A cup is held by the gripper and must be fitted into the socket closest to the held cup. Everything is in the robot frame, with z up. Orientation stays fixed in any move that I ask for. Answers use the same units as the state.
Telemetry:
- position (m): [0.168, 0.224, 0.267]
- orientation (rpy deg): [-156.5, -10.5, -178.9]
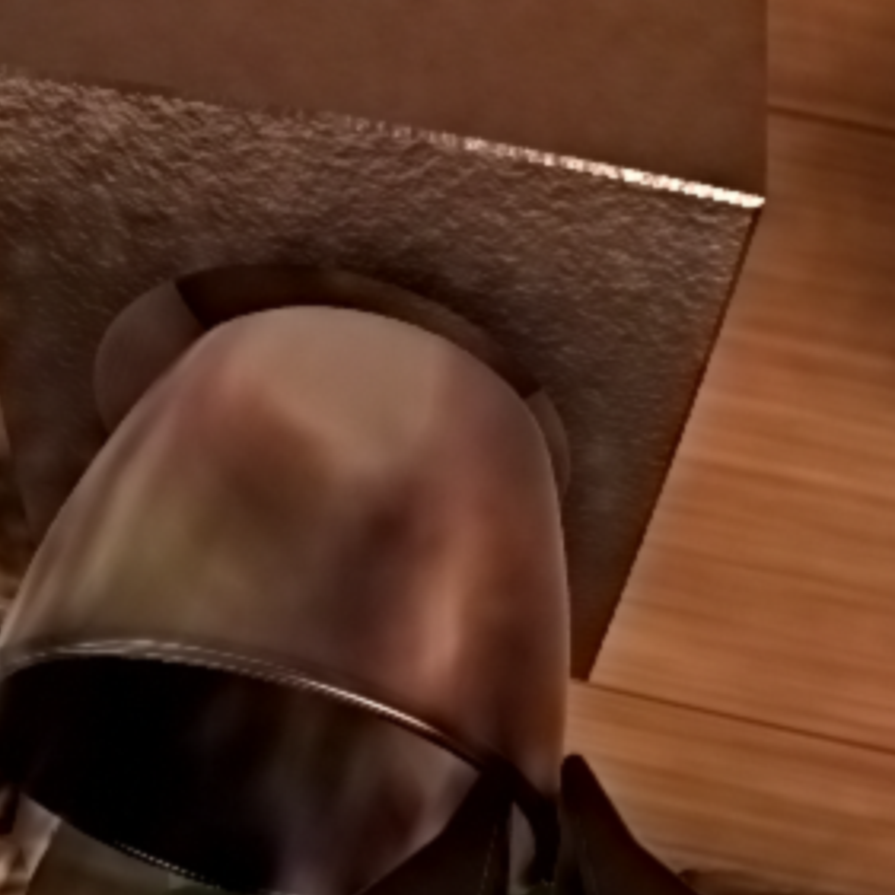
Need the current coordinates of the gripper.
[0.168, 0.224, 0.267]
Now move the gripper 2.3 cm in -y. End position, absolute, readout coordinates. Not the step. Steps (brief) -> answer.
Now at [0.168, 0.224, 0.267]
Move by [0.000, -0.023, 0.000]
x: 0.168 + 0.000 = 0.168
y: 0.224 - 0.023 = 0.201
z: 0.267 + 0.000 = 0.267
Answer: [0.168, 0.201, 0.267]
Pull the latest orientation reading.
[-156.5, -10.5, -178.9]
